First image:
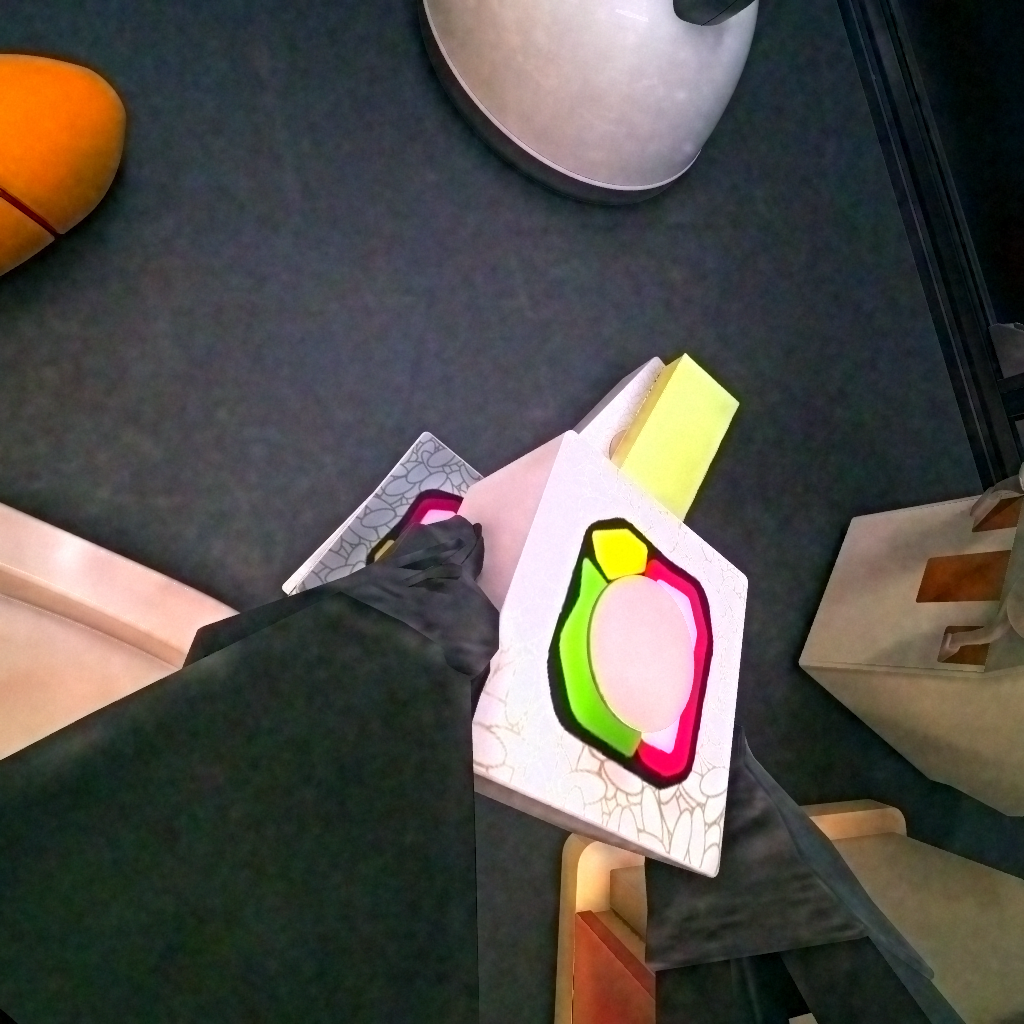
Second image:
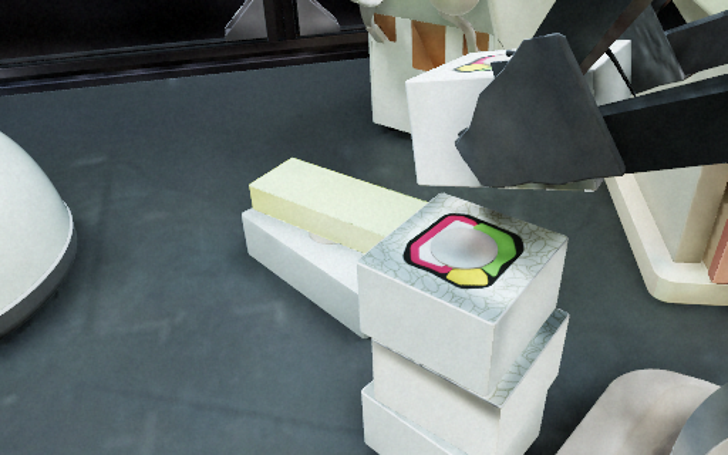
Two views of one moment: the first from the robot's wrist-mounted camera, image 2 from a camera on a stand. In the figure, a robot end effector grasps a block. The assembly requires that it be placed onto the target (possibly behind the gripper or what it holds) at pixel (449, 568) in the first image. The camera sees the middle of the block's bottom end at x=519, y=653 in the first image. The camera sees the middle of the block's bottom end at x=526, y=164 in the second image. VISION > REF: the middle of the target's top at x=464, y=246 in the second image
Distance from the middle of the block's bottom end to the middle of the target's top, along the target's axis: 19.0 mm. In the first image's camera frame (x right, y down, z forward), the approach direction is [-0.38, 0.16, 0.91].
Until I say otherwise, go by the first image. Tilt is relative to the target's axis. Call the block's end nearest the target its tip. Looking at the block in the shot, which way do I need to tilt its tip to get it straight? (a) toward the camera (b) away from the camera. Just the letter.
b
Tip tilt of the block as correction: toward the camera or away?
As correction, the tip should be tilted 13° away from the camera.
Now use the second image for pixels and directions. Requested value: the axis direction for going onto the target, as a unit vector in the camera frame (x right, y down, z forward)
[0.04, 0.82, 0.57]
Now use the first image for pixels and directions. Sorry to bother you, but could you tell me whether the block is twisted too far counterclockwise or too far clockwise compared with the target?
Counterclockwise
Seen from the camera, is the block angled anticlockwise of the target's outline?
Yes
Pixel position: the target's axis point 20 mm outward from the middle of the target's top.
x=486, y=559
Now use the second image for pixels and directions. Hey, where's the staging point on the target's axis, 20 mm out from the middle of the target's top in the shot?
x=468, y=173
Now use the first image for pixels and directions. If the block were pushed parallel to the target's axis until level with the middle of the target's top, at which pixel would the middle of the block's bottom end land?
x=478, y=644
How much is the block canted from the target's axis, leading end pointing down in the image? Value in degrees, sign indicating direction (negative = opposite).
7
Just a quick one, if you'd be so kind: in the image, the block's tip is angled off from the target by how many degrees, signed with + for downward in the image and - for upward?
+7°
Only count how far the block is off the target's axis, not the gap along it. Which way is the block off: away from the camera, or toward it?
away
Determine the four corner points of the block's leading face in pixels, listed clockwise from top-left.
x=467, y=484, x=628, y=598, x=574, y=834, x=350, y=739
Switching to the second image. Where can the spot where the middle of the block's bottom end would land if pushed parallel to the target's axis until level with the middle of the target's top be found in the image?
x=518, y=232
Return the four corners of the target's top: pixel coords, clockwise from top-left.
x=353, y=259, x=440, y=189, x=571, y=234, x=495, y=324
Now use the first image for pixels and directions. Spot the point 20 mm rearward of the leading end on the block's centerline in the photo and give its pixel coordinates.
x=619, y=645
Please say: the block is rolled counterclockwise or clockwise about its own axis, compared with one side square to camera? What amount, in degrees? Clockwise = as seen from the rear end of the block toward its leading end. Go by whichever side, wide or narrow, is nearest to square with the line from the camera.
clockwise, 28°
